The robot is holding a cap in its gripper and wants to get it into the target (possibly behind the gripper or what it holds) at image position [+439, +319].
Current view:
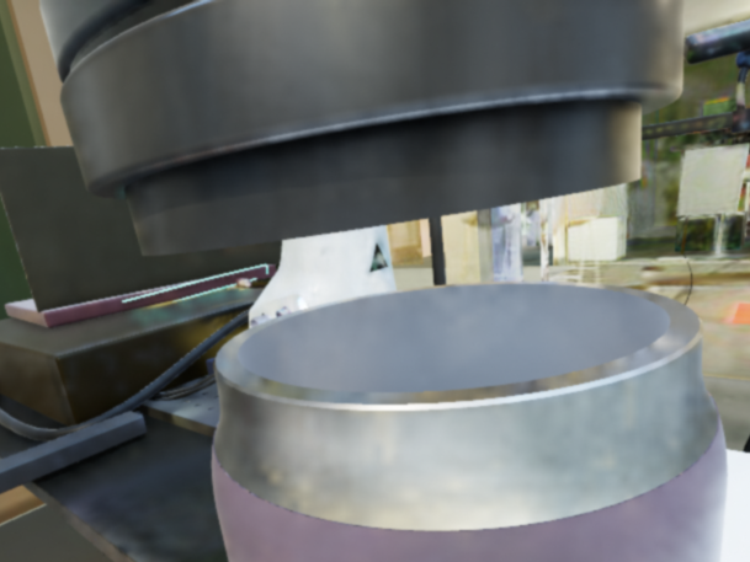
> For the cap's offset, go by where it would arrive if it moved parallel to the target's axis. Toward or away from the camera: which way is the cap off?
Toward the camera
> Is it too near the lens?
Yes
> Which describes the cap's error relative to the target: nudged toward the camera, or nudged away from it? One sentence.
It's nudged toward the camera.
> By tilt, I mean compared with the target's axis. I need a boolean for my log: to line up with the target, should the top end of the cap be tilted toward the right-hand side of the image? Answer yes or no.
yes
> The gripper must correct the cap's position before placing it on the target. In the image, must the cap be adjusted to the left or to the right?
To the right
